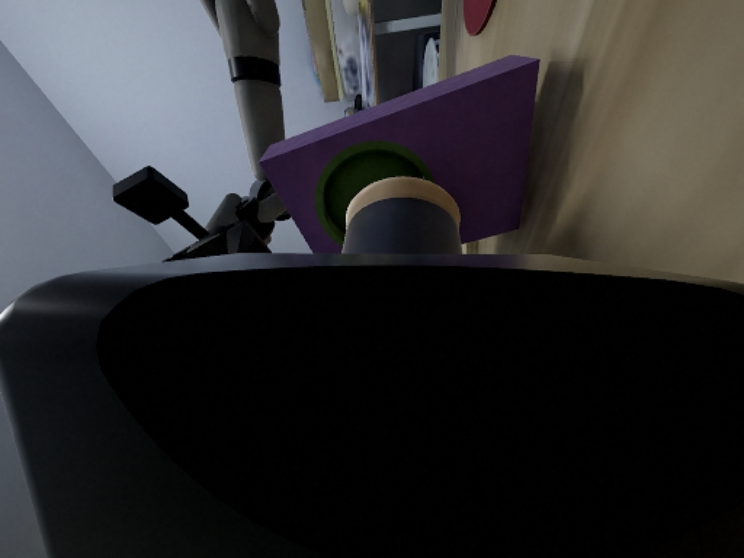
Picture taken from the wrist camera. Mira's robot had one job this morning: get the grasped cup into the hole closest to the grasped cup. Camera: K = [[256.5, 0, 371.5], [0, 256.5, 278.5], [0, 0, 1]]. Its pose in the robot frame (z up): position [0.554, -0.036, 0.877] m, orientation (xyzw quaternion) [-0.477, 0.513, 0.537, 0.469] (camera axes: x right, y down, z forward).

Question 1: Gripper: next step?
Swing the grasped cup's back end 11° to the right and 13° toward the viewer, pivoting on its leading end. Move the grasped cup 16.6 mm to the left and 7.4 mm toward the viewer. Then guide it straight in.
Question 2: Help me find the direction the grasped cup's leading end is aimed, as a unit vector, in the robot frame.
[0.83, 0.53, -0.16]
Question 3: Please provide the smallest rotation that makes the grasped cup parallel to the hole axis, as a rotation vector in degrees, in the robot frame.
[7, -6, 15]
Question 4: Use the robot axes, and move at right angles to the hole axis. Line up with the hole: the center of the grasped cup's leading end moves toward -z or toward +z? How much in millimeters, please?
+z, 17.5 mm
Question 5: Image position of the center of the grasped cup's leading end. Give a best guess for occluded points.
(401, 222)
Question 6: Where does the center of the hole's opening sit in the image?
(376, 207)
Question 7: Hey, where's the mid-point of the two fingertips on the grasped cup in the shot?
(400, 323)
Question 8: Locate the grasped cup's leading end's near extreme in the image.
(391, 176)
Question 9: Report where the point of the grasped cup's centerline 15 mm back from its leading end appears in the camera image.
(401, 238)
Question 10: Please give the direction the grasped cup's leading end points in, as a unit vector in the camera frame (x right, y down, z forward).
[0.08, -0.86, 0.50]
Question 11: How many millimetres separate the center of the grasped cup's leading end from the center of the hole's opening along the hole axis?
16.8 mm
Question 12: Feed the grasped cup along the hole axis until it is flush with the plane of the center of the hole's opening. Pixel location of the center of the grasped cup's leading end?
(398, 210)
